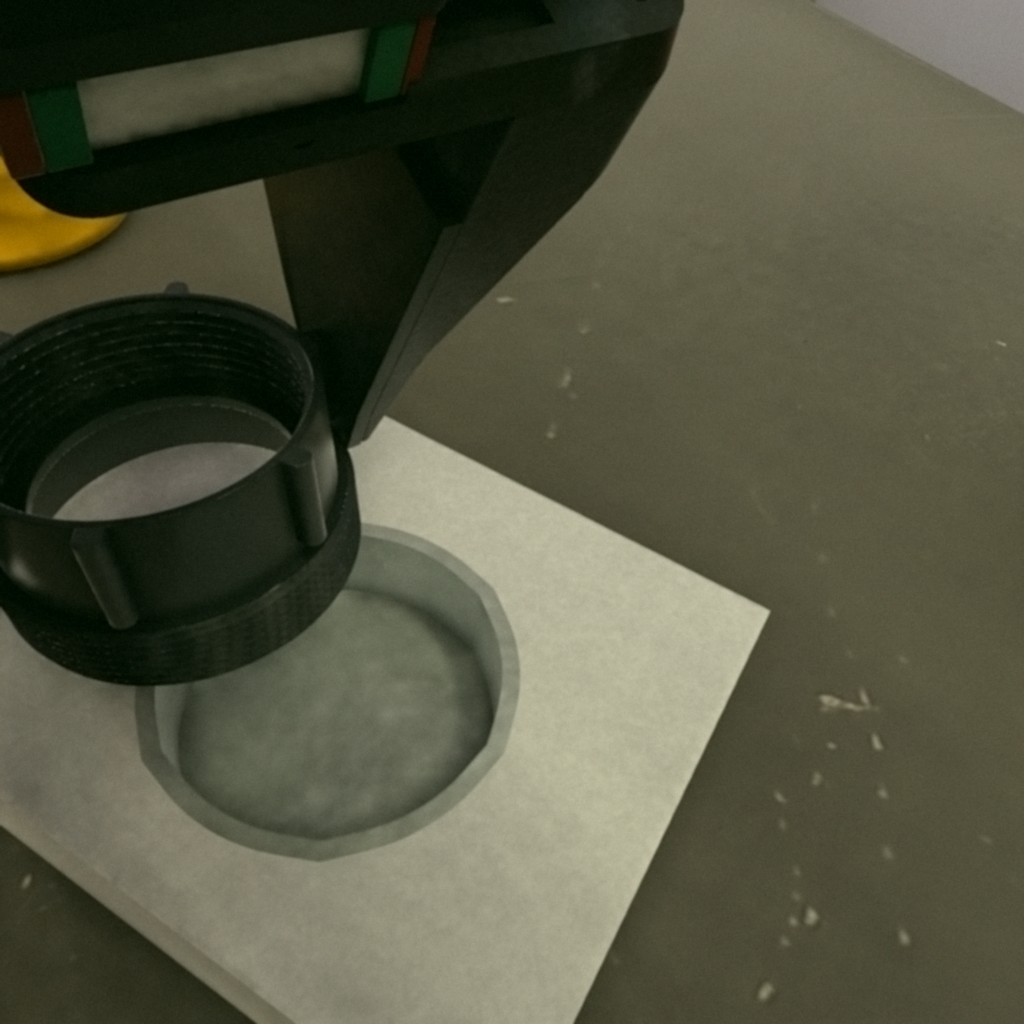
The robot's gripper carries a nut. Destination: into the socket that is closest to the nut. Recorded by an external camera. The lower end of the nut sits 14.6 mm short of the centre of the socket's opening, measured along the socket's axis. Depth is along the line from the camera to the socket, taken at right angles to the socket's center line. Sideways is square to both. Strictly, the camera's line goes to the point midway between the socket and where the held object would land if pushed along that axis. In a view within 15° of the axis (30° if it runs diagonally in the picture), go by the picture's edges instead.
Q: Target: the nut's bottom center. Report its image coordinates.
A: (193, 544)

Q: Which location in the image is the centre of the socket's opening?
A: (334, 666)

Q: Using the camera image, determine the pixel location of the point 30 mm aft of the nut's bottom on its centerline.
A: (144, 405)

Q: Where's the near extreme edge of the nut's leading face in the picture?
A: (214, 681)

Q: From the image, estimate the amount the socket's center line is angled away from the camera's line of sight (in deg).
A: 30°

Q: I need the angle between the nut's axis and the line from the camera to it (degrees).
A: 44°

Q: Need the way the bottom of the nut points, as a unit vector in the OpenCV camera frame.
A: [-0.04, 0.68, 0.73]

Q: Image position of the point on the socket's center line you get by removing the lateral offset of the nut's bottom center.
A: (328, 619)

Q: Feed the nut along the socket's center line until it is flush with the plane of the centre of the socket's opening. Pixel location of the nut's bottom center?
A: (208, 594)

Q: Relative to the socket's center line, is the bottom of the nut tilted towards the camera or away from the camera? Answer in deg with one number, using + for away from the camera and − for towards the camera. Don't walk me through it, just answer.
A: -4

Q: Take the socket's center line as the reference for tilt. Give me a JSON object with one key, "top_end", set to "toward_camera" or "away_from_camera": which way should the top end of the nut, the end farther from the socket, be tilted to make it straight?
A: {"top_end": "toward_camera"}

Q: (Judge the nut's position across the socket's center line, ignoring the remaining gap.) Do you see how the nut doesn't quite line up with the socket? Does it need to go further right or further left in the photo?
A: It needs to go further right.

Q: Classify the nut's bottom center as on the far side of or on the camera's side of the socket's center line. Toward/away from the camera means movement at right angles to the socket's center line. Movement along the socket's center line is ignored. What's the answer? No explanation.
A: Far side
